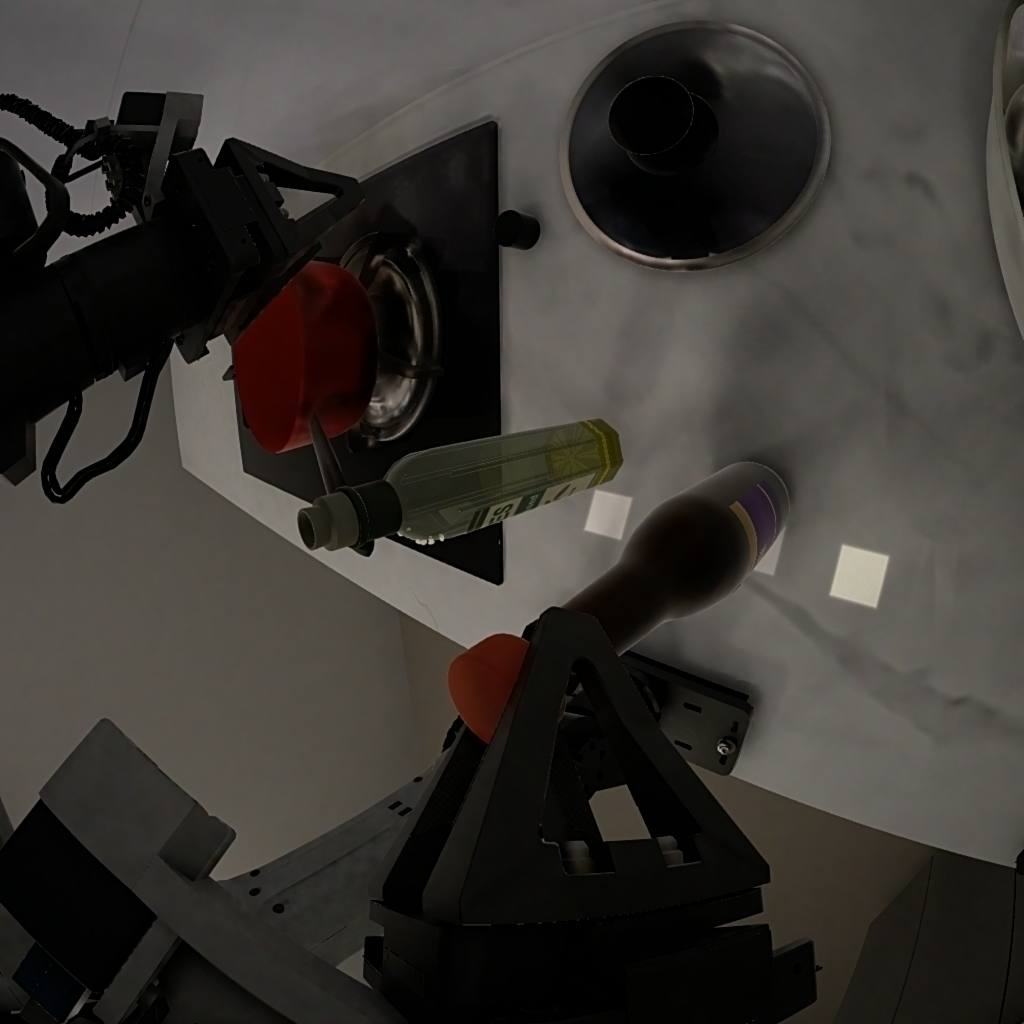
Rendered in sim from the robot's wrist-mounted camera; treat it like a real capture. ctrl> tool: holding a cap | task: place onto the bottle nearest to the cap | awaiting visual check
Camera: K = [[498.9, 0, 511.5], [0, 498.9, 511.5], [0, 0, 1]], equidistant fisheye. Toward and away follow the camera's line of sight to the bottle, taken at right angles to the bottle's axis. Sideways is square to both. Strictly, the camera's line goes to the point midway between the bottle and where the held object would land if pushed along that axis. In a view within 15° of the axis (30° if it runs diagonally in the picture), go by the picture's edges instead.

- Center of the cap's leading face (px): [522, 680]
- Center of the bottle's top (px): [548, 661]
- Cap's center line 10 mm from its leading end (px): [497, 699]
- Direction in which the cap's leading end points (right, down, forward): [0.66, -0.28, 0.70]
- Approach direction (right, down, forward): [0.67, -0.24, 0.70]
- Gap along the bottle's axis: 17.2 mm
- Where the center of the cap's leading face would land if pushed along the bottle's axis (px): [561, 652]
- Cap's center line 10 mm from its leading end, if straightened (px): [496, 698]
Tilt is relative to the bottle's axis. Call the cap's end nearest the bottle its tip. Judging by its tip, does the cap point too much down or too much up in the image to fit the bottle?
up
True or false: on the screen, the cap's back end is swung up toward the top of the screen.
False
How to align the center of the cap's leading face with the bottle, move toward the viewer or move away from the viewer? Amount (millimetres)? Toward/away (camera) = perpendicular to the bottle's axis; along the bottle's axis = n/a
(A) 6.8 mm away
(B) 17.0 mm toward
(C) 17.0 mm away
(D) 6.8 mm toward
A
